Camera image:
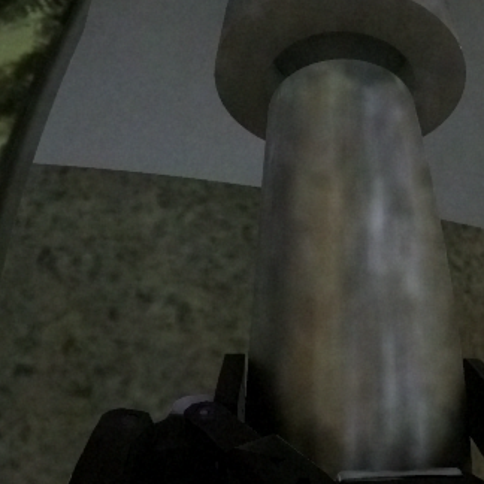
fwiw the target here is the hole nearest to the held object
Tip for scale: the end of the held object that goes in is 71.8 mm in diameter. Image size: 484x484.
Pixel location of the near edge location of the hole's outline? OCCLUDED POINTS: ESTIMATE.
[338, 31]
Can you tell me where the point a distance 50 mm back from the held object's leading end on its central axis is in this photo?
[347, 197]
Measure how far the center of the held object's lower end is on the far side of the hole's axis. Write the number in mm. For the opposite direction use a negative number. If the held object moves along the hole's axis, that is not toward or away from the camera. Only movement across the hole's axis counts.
3.7
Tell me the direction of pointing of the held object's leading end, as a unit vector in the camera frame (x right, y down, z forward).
[0.02, -0.92, 0.38]
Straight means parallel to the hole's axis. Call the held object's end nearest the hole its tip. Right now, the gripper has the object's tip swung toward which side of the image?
Left
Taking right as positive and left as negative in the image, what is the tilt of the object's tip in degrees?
-2°
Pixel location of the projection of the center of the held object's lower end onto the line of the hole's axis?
[341, 109]
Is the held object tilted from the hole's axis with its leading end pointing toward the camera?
no
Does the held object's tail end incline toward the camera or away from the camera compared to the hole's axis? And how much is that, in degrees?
toward, 5°
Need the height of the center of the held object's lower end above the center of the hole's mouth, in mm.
14.8 mm
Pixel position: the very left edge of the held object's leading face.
[269, 118]
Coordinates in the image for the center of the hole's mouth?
[340, 87]
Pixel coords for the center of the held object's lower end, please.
[341, 114]
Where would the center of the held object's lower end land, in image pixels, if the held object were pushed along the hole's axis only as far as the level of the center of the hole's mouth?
[340, 92]
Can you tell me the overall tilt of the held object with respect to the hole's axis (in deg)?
5°
